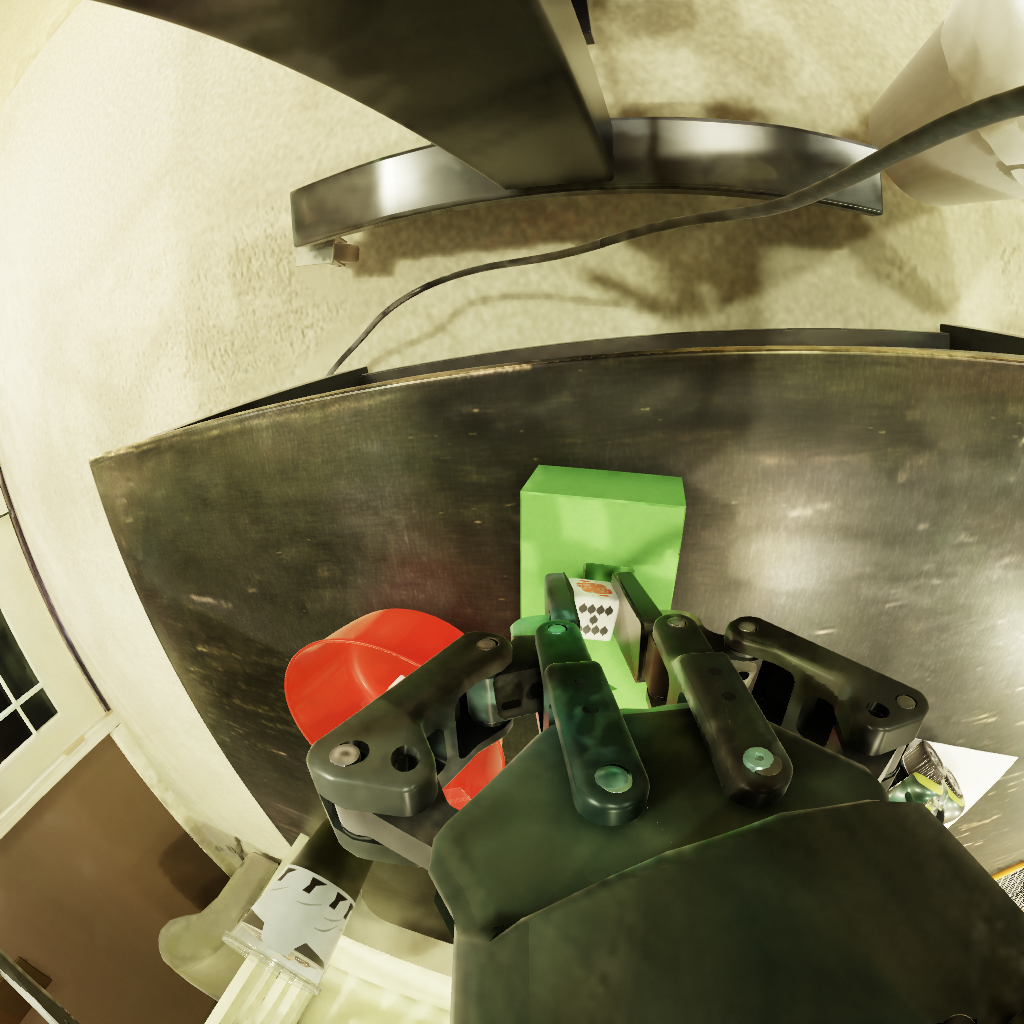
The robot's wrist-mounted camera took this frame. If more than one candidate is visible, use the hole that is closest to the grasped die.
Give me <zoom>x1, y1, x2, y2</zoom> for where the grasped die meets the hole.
<zoom>530, 510, 690, 670</zoom>
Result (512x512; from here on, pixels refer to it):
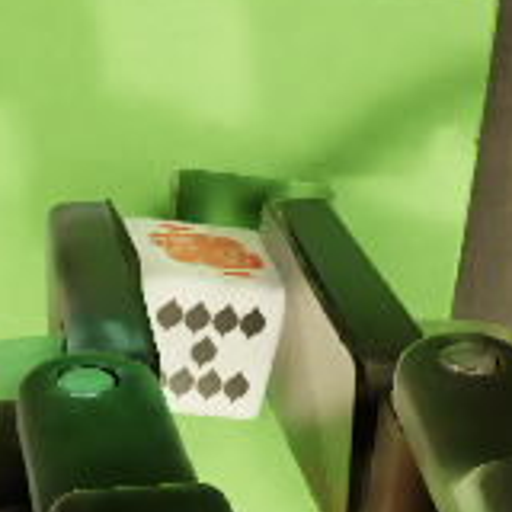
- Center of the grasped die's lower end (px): x=177, y=284
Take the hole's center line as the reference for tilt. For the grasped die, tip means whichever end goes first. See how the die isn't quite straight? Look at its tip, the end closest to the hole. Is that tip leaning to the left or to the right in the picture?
Left
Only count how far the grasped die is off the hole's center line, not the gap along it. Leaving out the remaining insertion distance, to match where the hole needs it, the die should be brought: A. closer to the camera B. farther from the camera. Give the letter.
A
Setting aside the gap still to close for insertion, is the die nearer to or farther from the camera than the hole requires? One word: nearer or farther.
farther
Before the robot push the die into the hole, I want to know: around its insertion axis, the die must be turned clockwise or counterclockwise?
Counterclockwise
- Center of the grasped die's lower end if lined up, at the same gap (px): x=240, y=272
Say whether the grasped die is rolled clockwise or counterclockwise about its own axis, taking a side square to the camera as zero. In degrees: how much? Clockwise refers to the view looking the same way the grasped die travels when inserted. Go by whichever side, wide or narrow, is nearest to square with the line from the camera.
29° clockwise
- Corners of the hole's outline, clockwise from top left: x=169, y=166, x=335, y=185, x=318, y=323, x=160, y=304
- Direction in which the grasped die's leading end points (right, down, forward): [-0.03, -0.27, 0.96]
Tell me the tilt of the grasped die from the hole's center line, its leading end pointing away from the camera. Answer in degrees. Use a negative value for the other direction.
10
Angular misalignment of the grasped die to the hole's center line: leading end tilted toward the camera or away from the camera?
Away
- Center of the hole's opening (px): x=245, y=246
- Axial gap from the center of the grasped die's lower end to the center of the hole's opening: 5 mm
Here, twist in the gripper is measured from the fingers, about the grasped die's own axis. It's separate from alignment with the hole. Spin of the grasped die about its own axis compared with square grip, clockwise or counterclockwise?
Clockwise
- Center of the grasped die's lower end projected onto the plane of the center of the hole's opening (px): x=183, y=259
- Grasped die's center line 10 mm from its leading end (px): x=192, y=325
